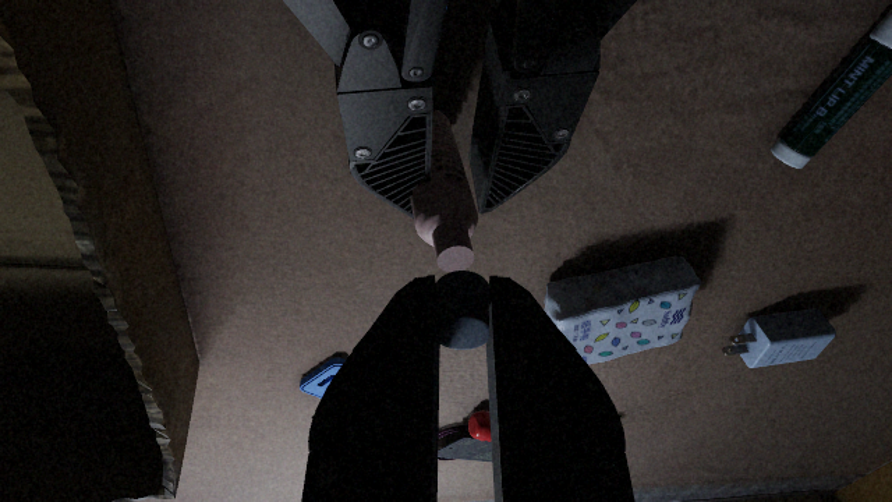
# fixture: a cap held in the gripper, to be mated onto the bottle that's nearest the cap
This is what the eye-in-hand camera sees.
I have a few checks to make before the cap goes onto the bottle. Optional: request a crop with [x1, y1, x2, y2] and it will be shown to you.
[380, 180, 570, 370]
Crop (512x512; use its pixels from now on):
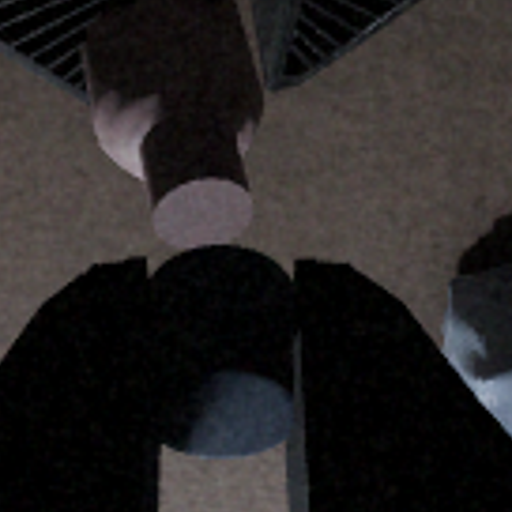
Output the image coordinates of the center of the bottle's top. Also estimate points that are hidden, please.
[203, 215]
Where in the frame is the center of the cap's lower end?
[219, 292]
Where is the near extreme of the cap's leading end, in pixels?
[207, 240]
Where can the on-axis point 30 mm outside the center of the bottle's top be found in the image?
[257, 434]
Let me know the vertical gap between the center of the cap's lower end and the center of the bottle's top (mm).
18.2
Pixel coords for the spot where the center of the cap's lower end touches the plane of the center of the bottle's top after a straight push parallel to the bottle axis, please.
[189, 166]
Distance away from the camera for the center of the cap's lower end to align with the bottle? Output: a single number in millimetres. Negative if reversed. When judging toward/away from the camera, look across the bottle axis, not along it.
8.1
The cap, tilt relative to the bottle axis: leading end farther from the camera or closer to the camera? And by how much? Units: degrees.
2° farther
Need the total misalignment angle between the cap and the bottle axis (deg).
10
